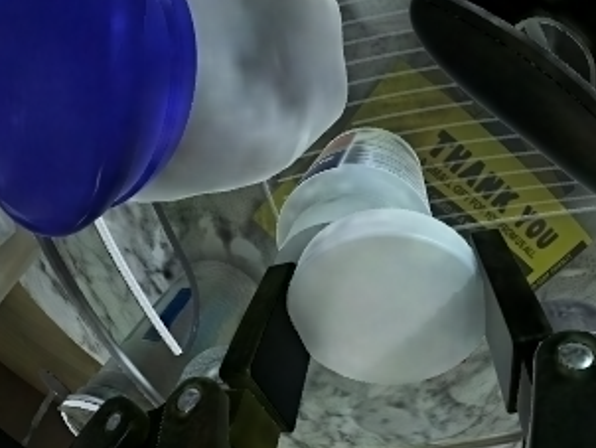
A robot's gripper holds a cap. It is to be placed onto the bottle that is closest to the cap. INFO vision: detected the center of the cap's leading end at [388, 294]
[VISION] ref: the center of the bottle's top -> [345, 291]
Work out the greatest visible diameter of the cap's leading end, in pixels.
186

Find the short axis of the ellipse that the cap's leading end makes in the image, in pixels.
148

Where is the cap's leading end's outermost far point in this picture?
[379, 355]

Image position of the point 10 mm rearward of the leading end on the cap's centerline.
[387, 321]

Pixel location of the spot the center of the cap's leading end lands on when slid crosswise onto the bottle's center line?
[343, 302]

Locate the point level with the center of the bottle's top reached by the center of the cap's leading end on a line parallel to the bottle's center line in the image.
[388, 283]

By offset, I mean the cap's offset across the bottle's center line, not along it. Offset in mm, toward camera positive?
4 mm

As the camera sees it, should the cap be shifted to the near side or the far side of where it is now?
the far side

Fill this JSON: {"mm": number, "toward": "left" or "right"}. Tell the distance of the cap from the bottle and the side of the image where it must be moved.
{"mm": 11, "toward": "left"}
